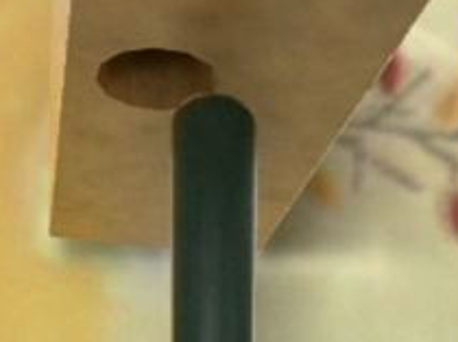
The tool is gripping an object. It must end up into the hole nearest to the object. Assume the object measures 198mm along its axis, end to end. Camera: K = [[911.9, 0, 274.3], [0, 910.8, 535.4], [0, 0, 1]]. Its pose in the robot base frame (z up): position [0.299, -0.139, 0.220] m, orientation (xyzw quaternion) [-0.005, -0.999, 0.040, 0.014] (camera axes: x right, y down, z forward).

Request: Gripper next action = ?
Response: Swing the object's back end 3 degrees away from the camera, pivoting on its leading end. Move the object 9 mm left and 2 mm away from the camera. Then push it straight in.
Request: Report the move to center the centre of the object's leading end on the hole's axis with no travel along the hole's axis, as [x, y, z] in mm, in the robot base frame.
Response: [8.8, 0.0, -1.5]
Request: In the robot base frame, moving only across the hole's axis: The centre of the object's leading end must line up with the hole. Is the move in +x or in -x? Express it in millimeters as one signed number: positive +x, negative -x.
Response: 9
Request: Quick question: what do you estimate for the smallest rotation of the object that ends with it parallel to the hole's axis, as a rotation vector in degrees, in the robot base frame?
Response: [-4, 0, 1]
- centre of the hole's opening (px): (157, 80)
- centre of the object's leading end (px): (214, 103)
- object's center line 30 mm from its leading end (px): (212, 288)
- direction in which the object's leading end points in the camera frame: [0.00, -0.99, 0.14]
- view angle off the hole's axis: 59 degrees
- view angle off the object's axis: 57 degrees
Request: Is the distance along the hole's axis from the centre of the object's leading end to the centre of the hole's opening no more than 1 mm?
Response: no
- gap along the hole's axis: 5 mm
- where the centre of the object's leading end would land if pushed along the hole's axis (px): (213, 75)
